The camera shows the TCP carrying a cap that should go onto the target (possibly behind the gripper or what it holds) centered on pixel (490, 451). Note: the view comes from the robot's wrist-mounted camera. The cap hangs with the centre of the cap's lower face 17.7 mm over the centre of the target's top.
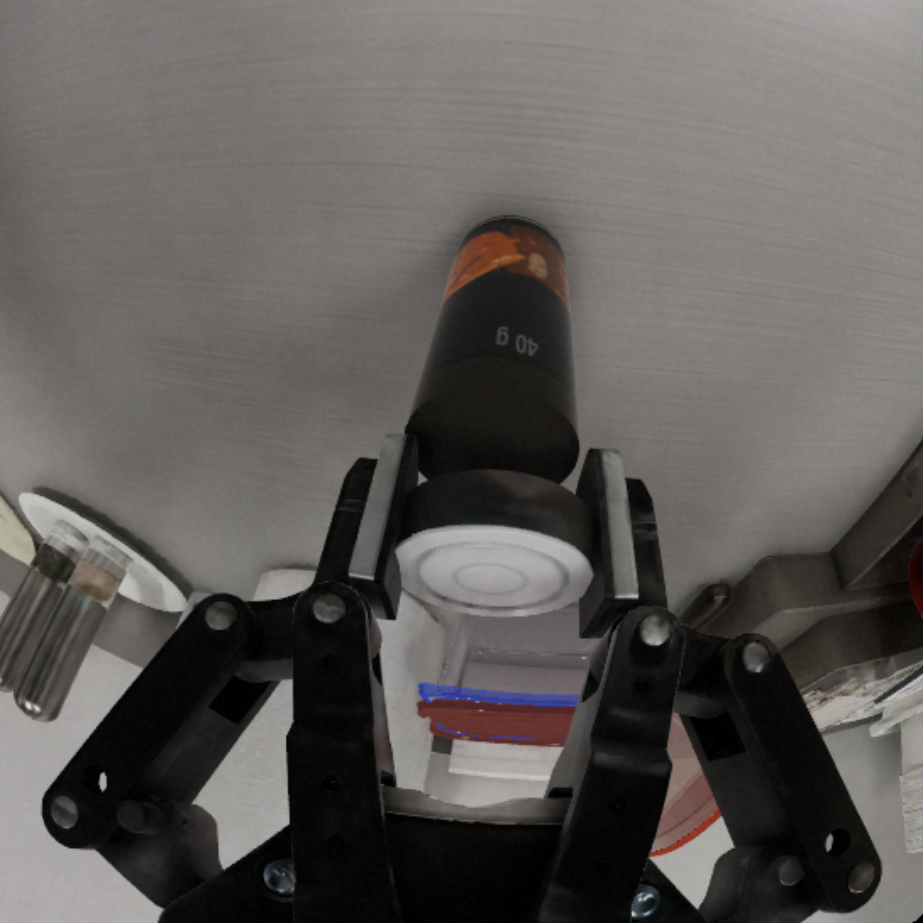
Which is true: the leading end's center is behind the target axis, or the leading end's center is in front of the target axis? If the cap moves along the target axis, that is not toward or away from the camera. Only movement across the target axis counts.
Behind

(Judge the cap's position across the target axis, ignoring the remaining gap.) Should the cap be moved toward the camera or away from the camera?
toward the camera

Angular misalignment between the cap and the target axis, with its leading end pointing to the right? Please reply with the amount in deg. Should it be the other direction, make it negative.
-1

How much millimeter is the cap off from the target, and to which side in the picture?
2.8 mm to the right

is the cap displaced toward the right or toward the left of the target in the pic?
toward the right

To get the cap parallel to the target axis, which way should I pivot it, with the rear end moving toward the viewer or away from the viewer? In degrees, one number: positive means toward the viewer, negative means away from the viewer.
1
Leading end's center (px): (495, 526)
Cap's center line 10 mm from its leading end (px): (491, 568)
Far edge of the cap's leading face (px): (489, 568)
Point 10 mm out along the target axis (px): (486, 486)
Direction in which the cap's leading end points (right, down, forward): [0.12, -0.60, 0.79]
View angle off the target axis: 50 degrees
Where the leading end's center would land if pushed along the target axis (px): (501, 463)
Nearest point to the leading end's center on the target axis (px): (482, 516)
